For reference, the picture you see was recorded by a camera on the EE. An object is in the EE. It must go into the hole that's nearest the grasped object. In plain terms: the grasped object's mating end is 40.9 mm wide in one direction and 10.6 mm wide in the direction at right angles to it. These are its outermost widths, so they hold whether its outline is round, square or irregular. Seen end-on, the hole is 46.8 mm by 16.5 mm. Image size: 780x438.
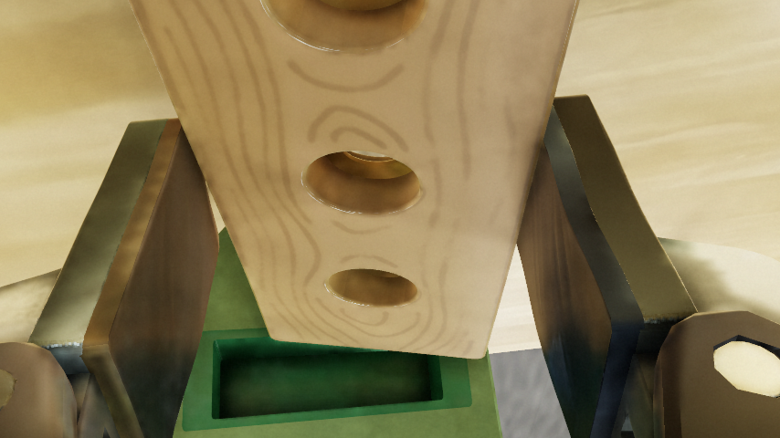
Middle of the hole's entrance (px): (327, 372)
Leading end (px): (379, 329)
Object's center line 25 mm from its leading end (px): (375, 271)
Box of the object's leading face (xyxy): [278, 294, 485, 359]
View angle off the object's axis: 22 degrees
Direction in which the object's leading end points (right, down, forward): [0.09, 0.49, 0.87]
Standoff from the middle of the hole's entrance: 11 mm
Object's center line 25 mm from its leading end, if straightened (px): (392, 278)
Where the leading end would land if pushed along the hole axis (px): (375, 347)
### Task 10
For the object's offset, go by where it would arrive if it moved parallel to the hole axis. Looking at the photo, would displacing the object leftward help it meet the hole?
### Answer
Yes
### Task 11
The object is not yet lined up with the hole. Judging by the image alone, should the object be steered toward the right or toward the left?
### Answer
Toward the left
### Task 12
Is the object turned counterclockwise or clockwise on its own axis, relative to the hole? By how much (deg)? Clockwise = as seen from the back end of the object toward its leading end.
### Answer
13 degrees clockwise
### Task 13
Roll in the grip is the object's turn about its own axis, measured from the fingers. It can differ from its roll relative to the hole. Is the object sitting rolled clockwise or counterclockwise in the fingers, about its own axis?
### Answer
Clockwise
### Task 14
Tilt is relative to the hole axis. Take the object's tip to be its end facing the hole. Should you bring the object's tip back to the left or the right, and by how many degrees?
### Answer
The left, 7°
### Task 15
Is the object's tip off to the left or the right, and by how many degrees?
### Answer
The right, 7°
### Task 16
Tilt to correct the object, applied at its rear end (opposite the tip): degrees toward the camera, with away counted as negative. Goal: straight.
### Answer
2°
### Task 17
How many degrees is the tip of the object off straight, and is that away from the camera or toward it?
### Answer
2°, toward the camera
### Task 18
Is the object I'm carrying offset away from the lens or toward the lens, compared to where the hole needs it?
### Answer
It's offset away from the lens.
